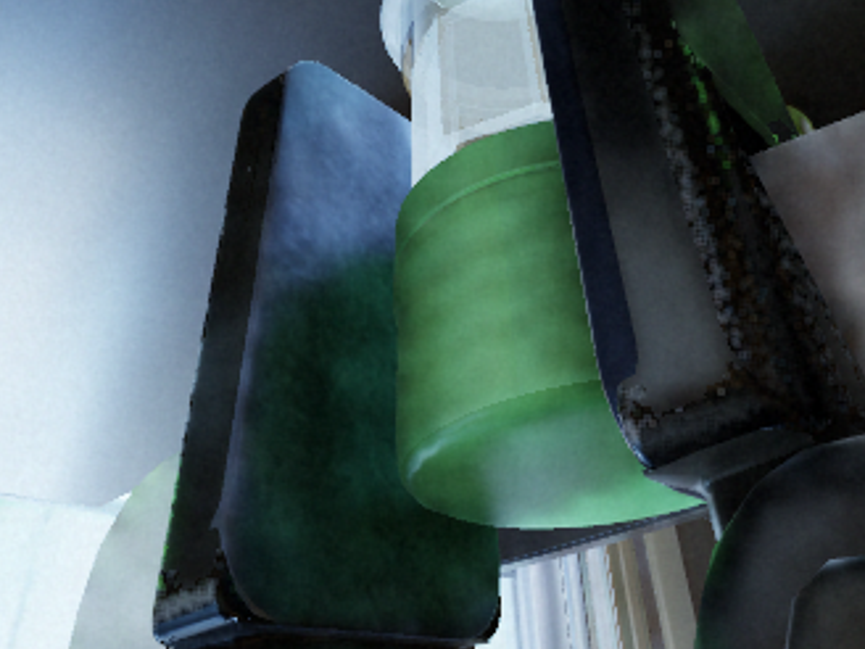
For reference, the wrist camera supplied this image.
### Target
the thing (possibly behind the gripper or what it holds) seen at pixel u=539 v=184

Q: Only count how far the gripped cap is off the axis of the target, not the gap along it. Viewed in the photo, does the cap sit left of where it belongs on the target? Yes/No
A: No
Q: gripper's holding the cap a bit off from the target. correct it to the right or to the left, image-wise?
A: to the left
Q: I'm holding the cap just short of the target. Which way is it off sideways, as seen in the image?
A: Right.
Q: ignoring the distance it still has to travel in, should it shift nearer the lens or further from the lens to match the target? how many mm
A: further from the lens, 1.7 mm
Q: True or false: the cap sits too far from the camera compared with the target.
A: False
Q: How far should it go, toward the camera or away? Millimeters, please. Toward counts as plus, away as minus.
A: -1.7 mm
